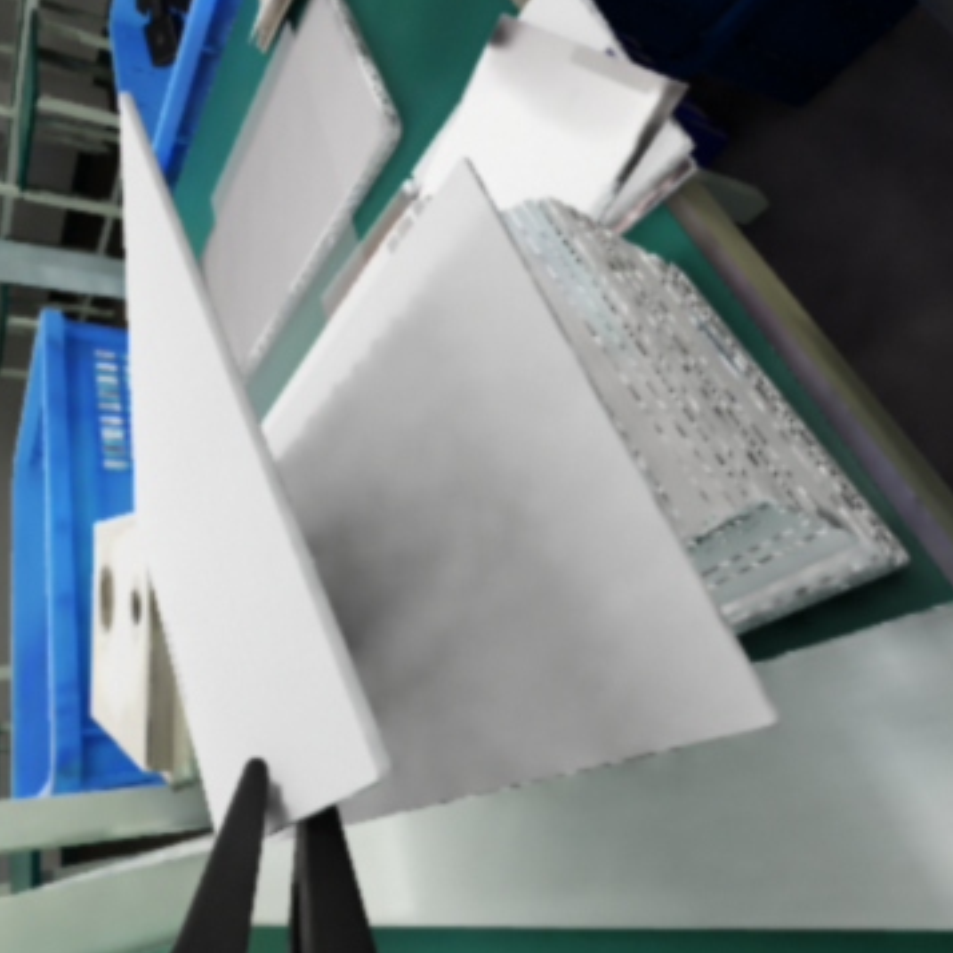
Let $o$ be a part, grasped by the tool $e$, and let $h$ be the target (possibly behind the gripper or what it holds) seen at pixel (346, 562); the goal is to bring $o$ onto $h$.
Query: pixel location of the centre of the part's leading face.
(191, 565)
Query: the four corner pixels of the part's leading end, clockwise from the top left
(130, 89), (399, 775), (228, 855), (140, 514)
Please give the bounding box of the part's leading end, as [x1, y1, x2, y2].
[130, 89, 399, 855]
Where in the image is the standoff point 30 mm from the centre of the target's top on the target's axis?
(235, 563)
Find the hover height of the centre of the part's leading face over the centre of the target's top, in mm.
41 mm
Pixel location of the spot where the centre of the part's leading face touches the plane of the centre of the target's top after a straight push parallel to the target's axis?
(345, 564)
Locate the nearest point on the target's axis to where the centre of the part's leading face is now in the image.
(192, 563)
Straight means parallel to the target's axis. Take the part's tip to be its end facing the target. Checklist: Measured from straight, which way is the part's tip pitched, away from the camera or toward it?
The tip is pitched 11° toward the camera.
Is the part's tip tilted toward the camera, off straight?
Yes.
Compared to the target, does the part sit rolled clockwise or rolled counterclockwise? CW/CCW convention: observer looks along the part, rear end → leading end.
Counterclockwise
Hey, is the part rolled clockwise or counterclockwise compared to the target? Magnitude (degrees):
Counterclockwise, 2°
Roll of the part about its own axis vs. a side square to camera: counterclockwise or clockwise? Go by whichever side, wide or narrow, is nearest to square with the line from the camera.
Counterclockwise
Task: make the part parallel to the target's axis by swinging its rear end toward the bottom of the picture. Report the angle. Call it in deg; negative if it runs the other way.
-13
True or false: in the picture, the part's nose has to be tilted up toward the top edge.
False
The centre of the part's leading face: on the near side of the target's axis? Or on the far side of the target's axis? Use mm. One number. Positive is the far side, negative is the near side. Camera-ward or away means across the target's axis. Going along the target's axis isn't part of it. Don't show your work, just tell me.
0
